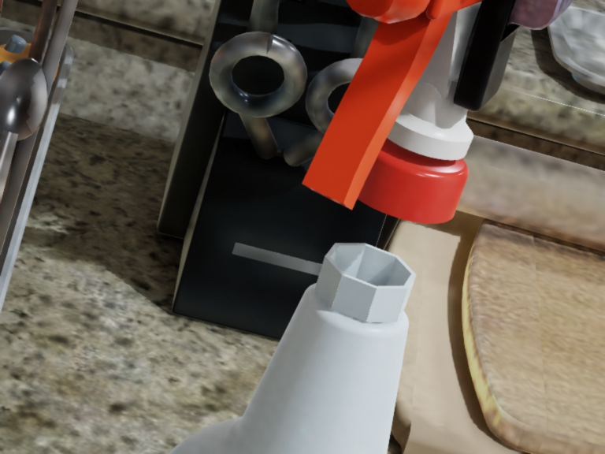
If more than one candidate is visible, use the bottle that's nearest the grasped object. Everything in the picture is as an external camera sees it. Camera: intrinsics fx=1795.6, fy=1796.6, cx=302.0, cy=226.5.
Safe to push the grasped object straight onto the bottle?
Not yet. Tilt the grasped object's top 2° towards the camera, pivoting on its bottom. Shift the grasped object 1 mm left and 4 mm away from the camera. Then slide it straight on.
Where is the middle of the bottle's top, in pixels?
(370, 265)
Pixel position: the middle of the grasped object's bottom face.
(398, 195)
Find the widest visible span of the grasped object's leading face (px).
117
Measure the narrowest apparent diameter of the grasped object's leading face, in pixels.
41
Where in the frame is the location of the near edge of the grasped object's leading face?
(392, 216)
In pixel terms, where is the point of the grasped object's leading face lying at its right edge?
(454, 214)
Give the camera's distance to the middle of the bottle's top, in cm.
52.0 cm
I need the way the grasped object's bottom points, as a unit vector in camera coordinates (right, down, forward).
[-0.29, 0.88, 0.38]
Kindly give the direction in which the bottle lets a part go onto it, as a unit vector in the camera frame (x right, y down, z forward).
[-0.27, 0.87, 0.42]
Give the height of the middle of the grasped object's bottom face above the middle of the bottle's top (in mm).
25
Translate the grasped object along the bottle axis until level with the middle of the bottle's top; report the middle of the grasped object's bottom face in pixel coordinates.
(373, 273)
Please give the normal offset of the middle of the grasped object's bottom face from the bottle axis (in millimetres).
5
